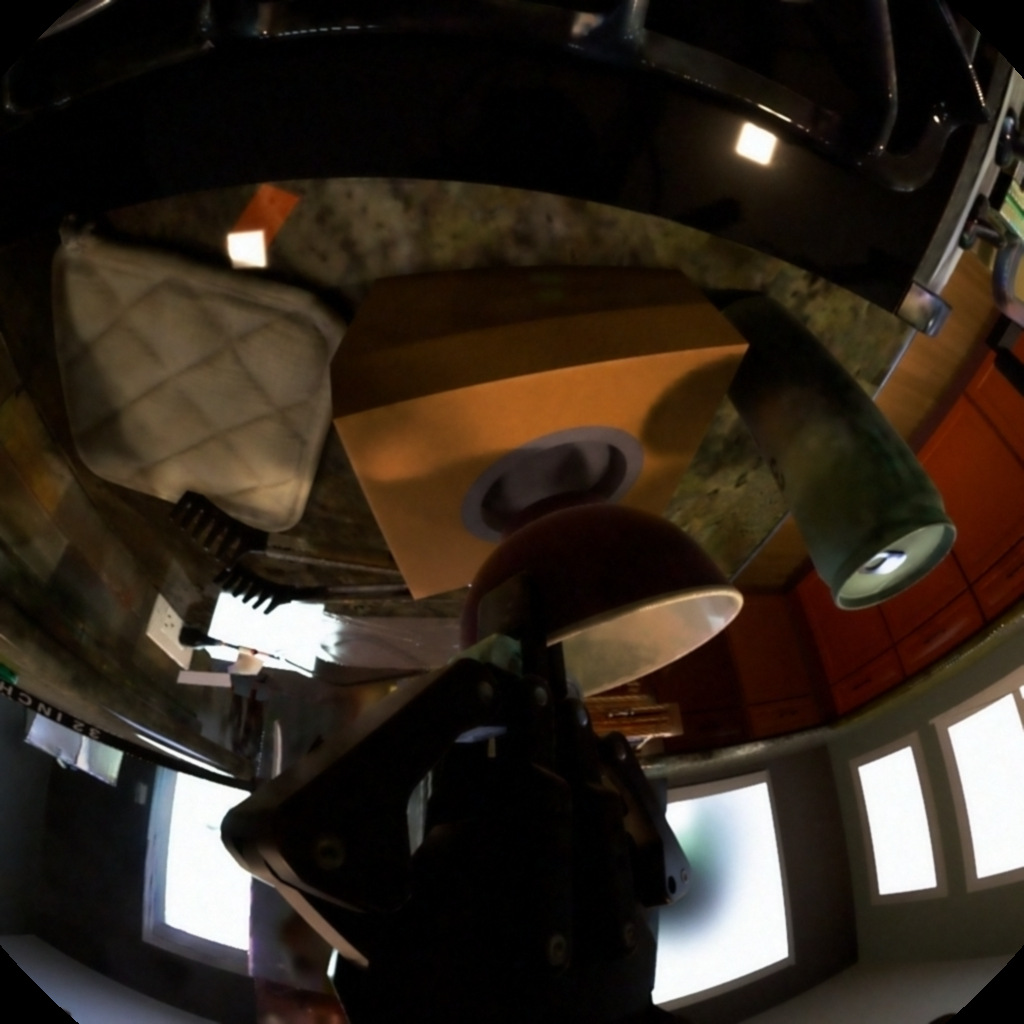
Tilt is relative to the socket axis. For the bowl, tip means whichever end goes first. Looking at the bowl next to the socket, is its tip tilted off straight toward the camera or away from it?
Its tip is tilted off away from the camera.
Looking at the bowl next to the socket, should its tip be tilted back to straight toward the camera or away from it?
Its tip should be tilted back toward the camera.
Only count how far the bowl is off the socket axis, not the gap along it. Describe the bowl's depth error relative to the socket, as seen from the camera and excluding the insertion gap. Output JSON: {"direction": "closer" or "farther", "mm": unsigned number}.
{"direction": "farther", "mm": 3.9}
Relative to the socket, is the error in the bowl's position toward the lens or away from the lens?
Away from the lens
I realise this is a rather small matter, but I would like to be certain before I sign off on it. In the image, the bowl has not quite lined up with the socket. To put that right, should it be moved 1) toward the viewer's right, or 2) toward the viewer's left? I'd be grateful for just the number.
1
